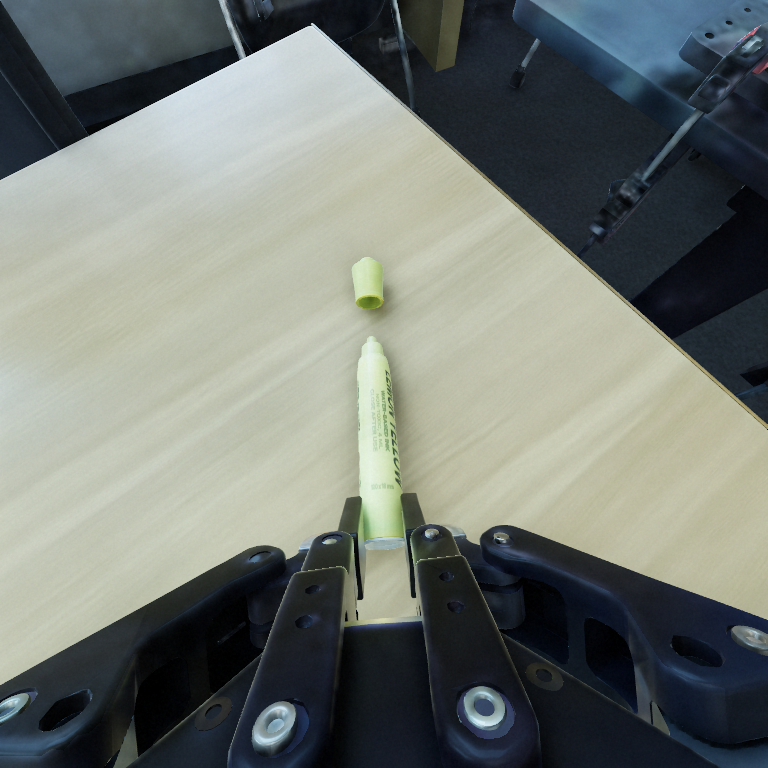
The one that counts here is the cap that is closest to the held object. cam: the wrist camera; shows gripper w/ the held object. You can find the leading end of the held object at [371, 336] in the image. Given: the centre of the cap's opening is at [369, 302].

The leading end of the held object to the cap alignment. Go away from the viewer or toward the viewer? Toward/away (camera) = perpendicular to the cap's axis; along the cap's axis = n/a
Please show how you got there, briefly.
Leading end at [371, 336], cap at [369, 302]
Gap along the axis ≈ 17.4 mm
Pushed straight in, it lands at [369, 310]
Its miss has a component of 7.7 px away from the viewer
Scale that way ≈ 0.88 px/mm
Offset = 7.7 / 0.88 = 8.8 mm
Answer: Toward
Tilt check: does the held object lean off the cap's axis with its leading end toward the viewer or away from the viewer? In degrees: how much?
Away, 19°
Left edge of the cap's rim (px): [358, 303]
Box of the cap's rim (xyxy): [358, 296, 380, 308]
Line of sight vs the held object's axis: 46°
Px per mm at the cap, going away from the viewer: 0.9
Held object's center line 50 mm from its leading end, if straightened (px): [376, 421]
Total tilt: 19°
